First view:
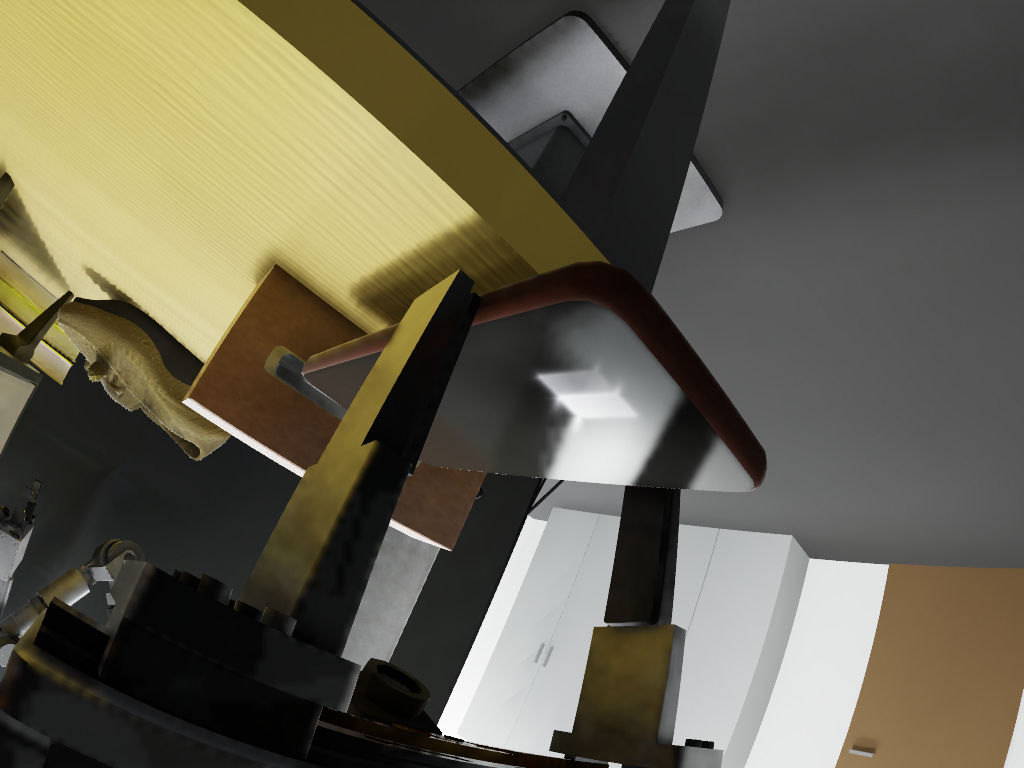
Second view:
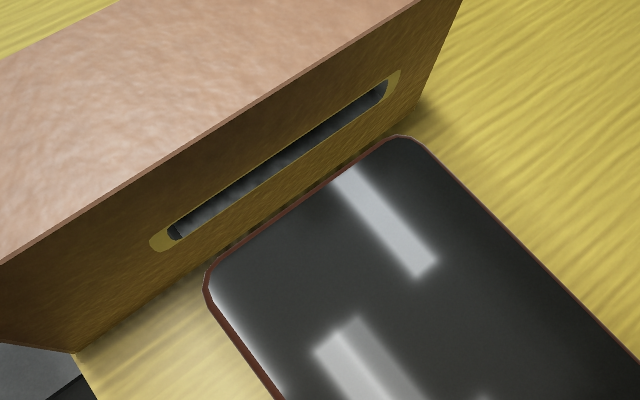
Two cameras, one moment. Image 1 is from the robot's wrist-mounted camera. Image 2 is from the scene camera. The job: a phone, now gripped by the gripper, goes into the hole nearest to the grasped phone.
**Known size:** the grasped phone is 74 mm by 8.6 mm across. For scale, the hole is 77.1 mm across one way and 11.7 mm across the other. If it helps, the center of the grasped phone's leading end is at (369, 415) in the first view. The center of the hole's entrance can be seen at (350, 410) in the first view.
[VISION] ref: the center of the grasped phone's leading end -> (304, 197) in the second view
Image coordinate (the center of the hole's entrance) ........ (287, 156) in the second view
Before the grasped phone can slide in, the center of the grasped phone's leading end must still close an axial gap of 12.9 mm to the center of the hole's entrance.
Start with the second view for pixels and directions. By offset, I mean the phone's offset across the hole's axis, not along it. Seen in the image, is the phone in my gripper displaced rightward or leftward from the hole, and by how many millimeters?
Leftward, 3.9 mm

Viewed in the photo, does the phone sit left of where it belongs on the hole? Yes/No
Yes

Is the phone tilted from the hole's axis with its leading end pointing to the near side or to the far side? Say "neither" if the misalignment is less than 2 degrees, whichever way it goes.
neither

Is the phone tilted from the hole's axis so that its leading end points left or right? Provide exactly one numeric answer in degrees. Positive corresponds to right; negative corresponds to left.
0

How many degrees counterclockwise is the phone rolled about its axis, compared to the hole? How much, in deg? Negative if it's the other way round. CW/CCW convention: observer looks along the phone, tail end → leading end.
-2

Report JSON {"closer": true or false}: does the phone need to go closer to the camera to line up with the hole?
{"closer": false}
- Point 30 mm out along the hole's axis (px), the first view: (378, 408)
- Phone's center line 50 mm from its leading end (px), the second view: (432, 346)
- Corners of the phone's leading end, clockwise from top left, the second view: (199, 266), (393, 128), (387, 142), (204, 274)
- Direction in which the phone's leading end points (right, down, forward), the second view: [-0.64, -0.73, 0.26]
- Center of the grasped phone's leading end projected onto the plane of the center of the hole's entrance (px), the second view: (275, 164)
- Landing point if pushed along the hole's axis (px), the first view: (357, 415)

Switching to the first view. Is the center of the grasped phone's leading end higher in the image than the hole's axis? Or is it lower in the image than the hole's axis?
Lower

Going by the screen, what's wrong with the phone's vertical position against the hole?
It's low
